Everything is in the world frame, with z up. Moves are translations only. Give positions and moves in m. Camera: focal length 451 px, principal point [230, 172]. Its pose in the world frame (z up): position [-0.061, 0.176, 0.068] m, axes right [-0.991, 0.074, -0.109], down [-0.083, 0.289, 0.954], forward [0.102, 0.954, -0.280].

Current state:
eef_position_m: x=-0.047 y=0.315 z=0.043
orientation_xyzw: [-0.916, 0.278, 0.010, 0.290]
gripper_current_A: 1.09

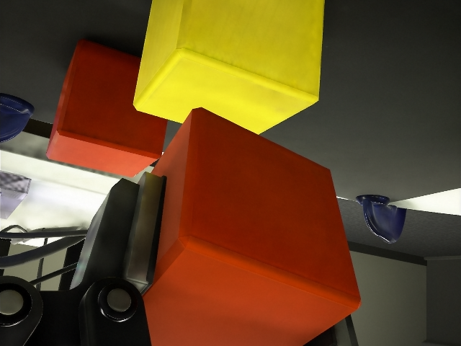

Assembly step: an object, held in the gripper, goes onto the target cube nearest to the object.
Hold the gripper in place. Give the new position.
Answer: x=-0.047 y=0.315 z=0.043
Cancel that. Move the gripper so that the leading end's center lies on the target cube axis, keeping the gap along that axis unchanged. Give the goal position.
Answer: x=-0.042 y=0.312 z=0.043
